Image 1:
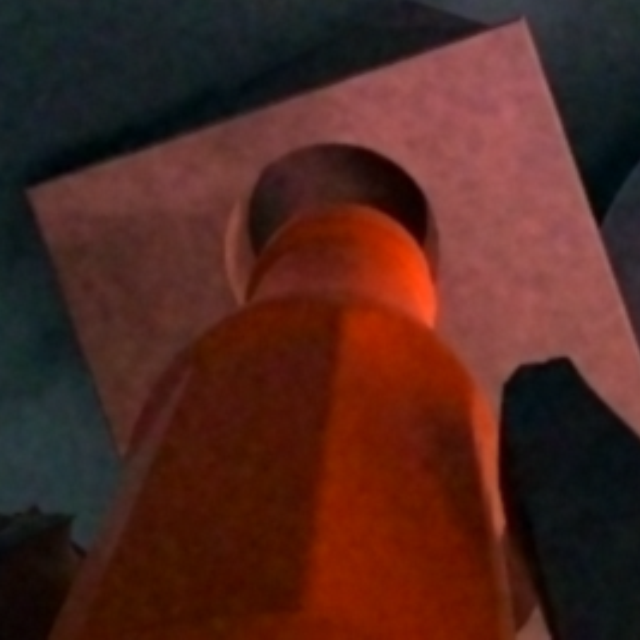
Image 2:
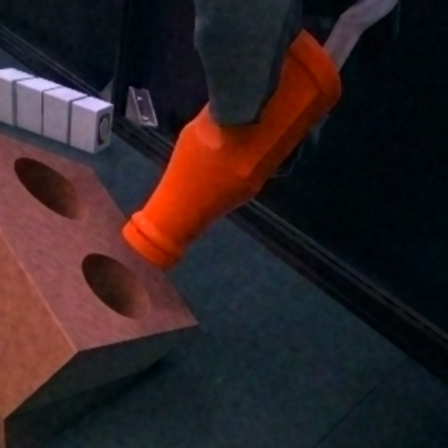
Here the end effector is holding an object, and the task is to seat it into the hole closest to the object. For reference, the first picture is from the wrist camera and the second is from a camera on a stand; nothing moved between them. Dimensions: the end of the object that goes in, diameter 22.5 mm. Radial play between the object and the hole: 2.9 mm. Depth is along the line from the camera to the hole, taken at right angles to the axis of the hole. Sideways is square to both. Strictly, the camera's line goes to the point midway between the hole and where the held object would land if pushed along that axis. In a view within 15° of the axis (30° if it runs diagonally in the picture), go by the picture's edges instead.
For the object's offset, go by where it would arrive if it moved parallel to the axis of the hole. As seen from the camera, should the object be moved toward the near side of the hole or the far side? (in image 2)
far
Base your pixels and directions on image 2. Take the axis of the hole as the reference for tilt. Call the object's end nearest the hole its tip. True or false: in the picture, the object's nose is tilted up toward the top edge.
False
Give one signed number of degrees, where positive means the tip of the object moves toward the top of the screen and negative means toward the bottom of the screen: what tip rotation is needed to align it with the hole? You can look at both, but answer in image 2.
6.1
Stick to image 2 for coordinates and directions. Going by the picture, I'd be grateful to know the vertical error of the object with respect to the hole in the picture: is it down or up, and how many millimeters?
Up, 1.8 mm
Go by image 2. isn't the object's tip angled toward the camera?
yes
